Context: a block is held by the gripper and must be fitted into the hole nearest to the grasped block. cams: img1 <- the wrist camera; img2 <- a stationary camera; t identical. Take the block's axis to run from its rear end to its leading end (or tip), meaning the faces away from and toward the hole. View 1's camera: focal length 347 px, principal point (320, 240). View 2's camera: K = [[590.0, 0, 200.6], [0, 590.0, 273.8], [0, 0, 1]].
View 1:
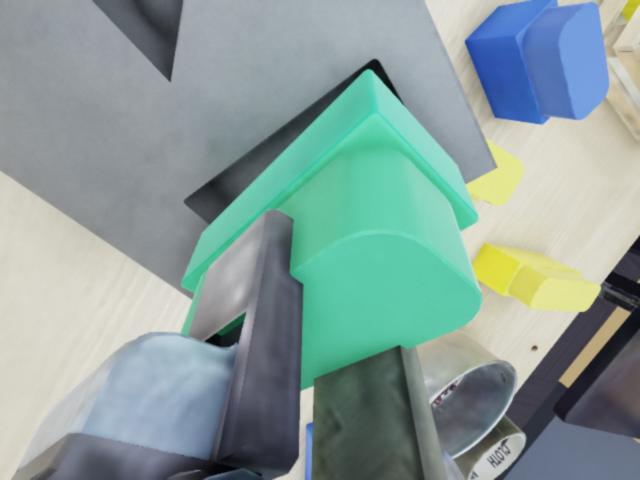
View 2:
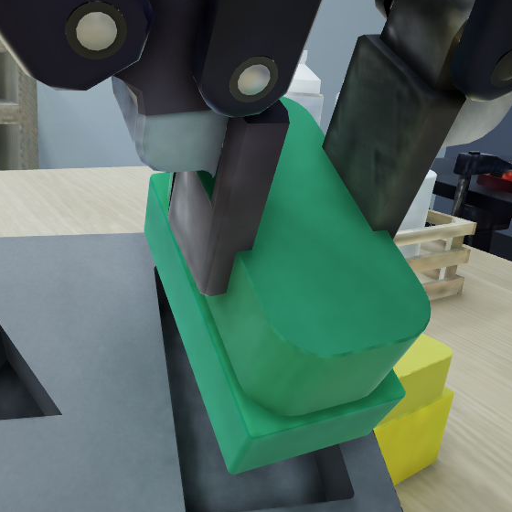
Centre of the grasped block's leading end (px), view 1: (315, 204)
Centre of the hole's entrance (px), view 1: (306, 186)
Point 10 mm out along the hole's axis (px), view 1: (305, 205)
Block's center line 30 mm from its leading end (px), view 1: (307, 301)
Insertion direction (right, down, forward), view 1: [0.00, -0.65, 0.76]
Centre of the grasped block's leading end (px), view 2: (246, 321)
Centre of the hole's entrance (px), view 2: (241, 366)
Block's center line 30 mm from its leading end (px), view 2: (280, 234)
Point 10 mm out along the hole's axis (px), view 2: (248, 341)
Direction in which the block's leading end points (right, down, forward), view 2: [-0.15, 0.60, 0.79]
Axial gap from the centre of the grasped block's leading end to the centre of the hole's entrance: 12.7 mm
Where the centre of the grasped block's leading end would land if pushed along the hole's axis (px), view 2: (238, 353)
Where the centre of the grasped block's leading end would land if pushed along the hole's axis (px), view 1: (316, 179)
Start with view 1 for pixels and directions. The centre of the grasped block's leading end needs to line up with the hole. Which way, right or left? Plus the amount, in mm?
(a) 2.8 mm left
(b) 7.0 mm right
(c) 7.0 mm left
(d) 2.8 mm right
a
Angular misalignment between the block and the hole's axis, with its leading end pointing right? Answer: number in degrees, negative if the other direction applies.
2
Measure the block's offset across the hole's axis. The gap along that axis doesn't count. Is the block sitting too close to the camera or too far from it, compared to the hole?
Too close
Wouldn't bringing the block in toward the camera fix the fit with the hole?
No
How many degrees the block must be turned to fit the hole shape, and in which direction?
10° clockwise
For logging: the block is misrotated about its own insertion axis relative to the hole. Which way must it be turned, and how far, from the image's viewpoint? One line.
clockwise 10 degrees
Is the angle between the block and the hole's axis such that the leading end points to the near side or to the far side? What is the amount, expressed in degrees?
Near side, 5 degrees
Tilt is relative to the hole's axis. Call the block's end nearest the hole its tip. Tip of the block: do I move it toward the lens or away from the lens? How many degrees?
Away from the lens, 5°
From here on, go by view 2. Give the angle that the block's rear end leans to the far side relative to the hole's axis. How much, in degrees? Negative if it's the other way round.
-4
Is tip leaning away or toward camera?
away
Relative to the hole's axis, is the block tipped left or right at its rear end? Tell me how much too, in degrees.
Right, 4 degrees
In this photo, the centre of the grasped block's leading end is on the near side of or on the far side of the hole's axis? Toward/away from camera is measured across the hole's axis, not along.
Far side
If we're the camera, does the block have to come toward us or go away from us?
toward us
